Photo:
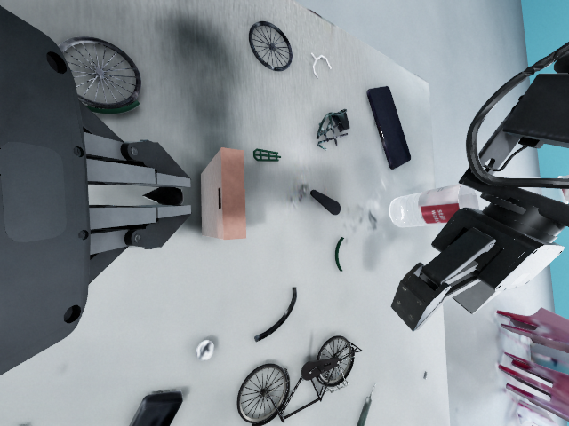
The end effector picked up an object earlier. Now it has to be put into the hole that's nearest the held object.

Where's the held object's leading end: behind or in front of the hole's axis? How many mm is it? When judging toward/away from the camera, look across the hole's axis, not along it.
Can't tell exactly from this view: somewhere between 15.0 mm in front and 1.0 mm in front. A closer look or another angle would help.
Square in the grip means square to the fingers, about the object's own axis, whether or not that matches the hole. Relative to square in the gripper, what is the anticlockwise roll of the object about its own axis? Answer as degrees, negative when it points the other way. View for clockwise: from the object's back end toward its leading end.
15
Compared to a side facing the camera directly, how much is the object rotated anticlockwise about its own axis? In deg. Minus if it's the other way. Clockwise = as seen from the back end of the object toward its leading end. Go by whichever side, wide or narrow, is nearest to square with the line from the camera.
15
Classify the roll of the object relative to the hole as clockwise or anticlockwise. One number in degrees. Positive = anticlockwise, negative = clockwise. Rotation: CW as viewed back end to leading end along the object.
8
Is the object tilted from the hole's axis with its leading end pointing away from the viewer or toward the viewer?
Toward
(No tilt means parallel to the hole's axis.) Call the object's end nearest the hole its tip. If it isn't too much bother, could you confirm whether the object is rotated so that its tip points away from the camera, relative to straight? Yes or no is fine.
No
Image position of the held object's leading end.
[183, 196]
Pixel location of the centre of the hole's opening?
[219, 198]
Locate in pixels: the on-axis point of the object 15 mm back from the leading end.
[160, 196]
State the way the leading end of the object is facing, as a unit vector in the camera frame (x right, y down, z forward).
[0.96, 0.01, 0.27]
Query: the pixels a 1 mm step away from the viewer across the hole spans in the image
0.3
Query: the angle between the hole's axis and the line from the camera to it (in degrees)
77
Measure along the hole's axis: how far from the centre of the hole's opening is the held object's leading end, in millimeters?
26.5 mm
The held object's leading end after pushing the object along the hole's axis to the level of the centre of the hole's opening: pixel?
[220, 197]
